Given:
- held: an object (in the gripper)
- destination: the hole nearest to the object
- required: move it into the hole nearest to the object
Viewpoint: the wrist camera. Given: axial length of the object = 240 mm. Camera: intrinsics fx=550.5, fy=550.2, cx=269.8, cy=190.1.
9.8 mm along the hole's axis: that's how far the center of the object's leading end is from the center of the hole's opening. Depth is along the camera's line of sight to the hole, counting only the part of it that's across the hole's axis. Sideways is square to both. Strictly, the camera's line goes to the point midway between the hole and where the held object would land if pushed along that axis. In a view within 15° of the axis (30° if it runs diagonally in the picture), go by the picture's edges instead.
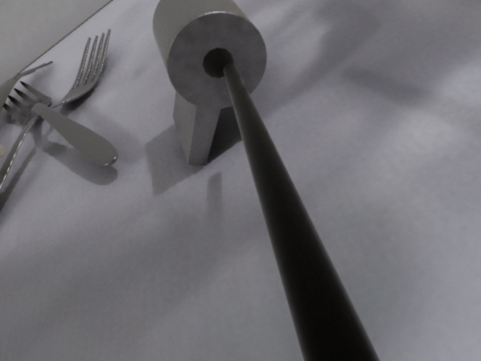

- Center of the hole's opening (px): [218, 63]
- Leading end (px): [229, 69]
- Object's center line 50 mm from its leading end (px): [245, 110]
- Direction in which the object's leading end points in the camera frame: [-0.14, -0.40, 0.90]
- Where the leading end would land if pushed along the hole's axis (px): [223, 59]
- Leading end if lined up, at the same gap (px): [224, 73]
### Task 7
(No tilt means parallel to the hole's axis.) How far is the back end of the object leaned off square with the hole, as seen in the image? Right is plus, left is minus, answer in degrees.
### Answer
-2°
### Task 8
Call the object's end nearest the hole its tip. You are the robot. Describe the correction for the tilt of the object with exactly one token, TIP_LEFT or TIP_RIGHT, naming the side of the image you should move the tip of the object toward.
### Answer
TIP_LEFT
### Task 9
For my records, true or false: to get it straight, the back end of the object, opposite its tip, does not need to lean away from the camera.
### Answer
False
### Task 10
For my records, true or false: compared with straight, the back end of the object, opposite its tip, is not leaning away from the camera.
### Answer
True
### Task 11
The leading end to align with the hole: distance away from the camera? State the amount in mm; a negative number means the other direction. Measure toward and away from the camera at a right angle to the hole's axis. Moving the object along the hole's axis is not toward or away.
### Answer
0
